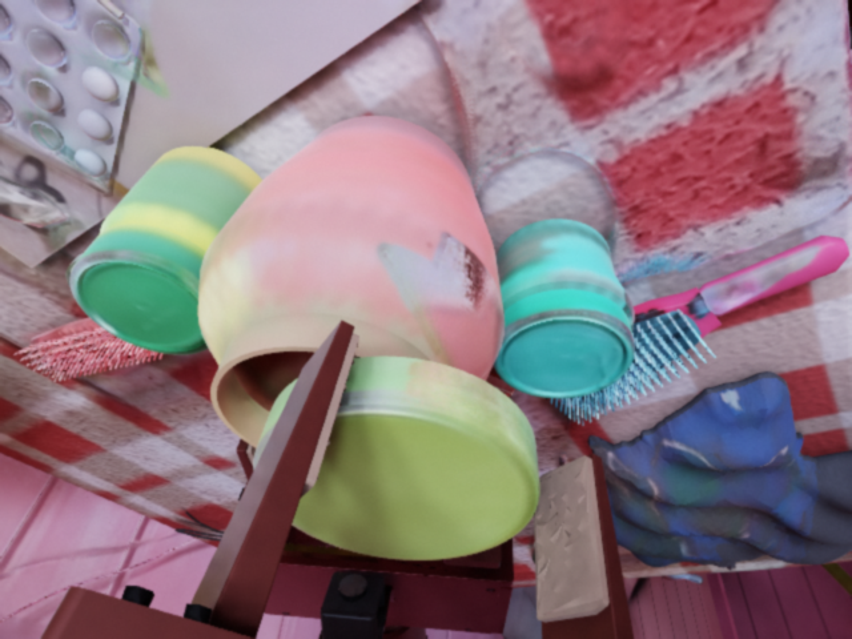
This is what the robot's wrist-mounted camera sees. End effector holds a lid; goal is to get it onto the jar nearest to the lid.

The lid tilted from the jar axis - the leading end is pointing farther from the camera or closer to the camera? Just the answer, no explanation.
farther
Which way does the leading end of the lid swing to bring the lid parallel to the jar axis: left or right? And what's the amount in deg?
0°
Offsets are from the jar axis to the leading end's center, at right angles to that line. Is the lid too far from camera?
No
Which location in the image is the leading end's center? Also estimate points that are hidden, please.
(400, 450)
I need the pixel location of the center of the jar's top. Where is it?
(328, 421)
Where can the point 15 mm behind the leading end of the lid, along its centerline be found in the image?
(395, 493)
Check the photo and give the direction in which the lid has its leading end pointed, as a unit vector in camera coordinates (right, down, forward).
[0.08, -0.65, 0.76]
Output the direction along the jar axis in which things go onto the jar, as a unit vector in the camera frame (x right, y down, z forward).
[0.09, -0.73, 0.68]
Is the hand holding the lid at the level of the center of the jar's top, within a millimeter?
no
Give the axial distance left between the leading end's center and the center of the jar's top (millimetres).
10 mm
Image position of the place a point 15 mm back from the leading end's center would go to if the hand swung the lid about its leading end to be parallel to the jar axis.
(394, 496)
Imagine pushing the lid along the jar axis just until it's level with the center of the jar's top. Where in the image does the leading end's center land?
(404, 423)
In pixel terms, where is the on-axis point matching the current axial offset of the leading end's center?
(321, 448)
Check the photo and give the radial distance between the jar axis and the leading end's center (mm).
26 mm
